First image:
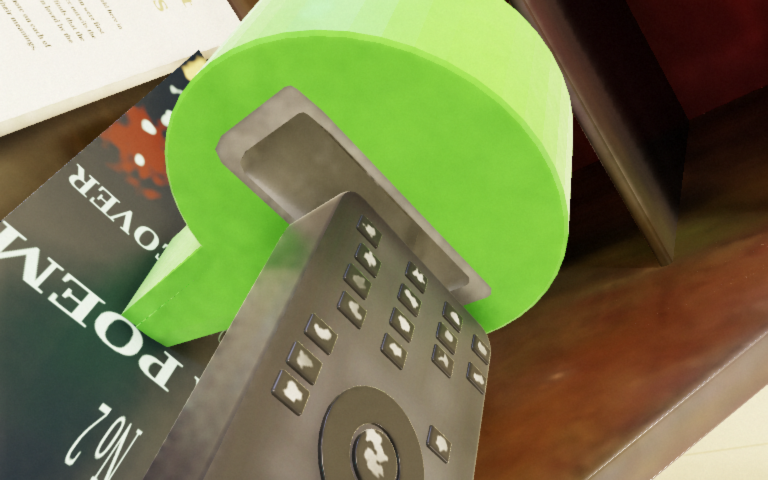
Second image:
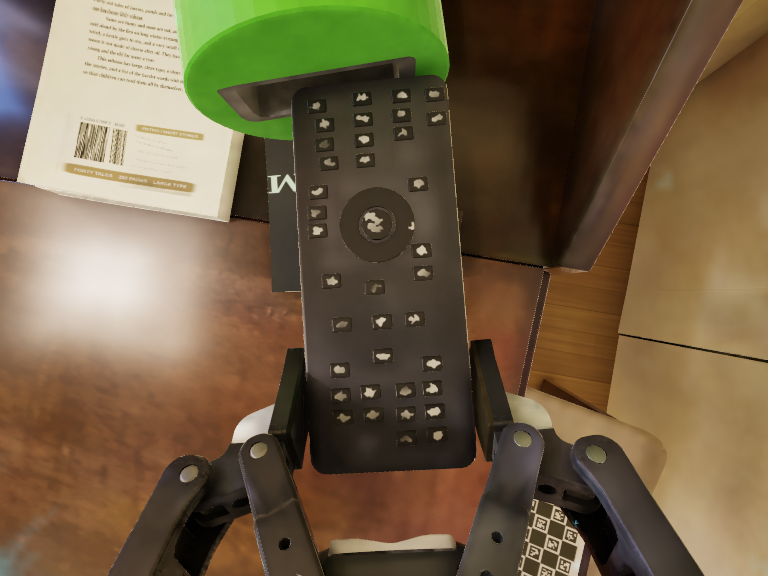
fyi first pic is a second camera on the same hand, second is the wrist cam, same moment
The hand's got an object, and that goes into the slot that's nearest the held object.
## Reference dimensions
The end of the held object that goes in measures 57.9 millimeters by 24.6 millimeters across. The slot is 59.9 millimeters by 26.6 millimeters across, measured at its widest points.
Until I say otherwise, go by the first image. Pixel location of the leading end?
(393, 280)
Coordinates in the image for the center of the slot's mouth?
(356, 223)
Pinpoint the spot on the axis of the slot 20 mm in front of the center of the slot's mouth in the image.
(332, 285)
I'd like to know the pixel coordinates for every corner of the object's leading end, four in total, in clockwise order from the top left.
(291, 225), (356, 185), (490, 332), (423, 357)
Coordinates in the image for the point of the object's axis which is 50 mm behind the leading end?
(336, 453)
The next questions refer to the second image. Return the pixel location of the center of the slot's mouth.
(322, 93)
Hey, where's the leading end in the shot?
(369, 95)
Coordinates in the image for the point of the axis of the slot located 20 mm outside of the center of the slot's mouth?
(329, 143)
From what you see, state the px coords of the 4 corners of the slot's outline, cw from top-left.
(233, 89), (398, 62), (399, 96), (258, 118)
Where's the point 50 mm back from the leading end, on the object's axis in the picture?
(378, 220)
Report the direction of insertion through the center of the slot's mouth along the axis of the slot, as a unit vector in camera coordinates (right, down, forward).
[-0.14, -0.99, 0.02]
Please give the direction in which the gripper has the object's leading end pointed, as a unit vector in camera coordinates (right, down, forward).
[-0.07, -0.99, 0.07]
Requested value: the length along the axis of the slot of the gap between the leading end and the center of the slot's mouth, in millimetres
2 mm
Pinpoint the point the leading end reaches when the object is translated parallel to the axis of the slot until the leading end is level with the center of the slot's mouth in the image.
(369, 88)
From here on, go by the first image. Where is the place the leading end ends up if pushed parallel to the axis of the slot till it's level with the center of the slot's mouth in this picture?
(395, 273)
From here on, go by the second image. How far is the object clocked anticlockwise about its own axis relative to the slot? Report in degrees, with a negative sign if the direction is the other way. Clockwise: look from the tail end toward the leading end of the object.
0
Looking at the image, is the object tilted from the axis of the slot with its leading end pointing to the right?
yes
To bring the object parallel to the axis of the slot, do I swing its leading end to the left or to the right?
left
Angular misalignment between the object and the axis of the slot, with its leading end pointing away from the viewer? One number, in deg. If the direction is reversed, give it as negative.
3
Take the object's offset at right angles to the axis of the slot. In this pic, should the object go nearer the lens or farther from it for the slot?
Nearer
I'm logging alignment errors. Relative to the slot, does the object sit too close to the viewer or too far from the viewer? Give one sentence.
It sits too far from the viewer.
